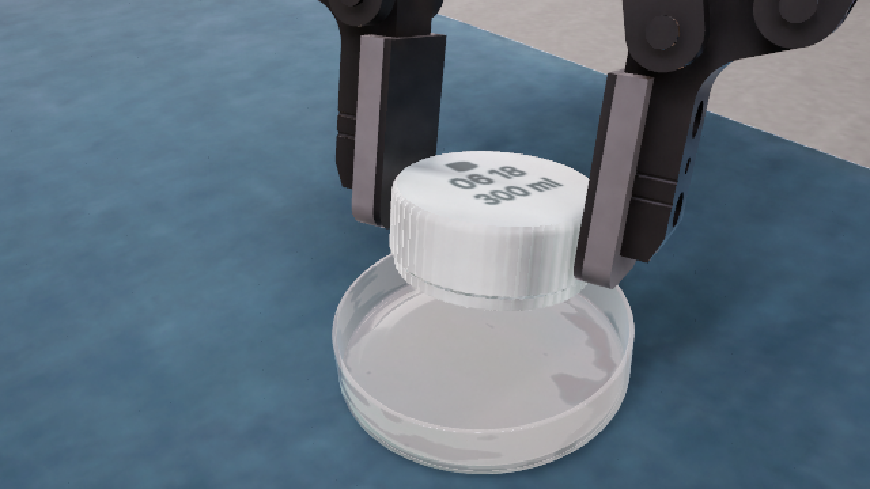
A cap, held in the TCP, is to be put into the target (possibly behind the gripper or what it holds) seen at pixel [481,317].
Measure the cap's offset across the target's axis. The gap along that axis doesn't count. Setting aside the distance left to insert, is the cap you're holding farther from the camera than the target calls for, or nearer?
Farther
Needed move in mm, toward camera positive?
6 mm
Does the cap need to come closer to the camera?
Yes.
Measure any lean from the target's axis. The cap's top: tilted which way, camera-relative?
Away from the camera.
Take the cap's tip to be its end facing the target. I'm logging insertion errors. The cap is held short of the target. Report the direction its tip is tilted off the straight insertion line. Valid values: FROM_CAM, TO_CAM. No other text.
TO_CAM
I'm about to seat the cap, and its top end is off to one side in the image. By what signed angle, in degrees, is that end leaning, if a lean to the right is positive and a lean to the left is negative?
6°
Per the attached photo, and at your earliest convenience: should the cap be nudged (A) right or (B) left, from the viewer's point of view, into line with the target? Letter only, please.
B
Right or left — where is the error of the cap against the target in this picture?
Right
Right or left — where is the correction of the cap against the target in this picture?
Left
